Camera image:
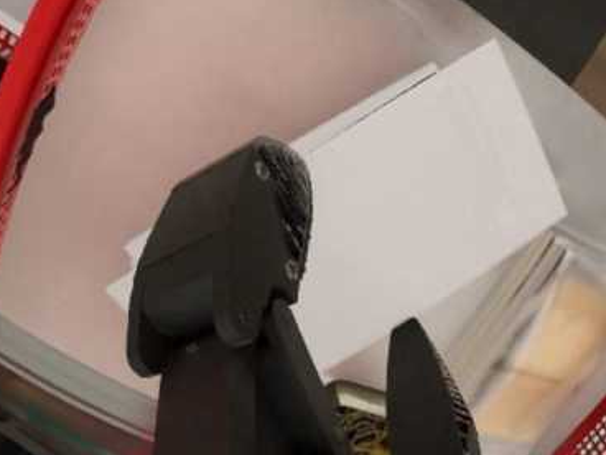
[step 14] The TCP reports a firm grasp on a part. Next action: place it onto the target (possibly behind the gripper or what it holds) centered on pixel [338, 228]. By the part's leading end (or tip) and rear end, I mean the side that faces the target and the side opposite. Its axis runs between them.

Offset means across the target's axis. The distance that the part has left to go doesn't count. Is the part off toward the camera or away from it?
toward
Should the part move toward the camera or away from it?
away
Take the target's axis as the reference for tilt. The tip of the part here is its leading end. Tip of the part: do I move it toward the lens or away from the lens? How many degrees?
Away from the lens, 7°
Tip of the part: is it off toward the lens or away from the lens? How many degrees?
Toward the lens, 7°
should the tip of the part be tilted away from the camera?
yes
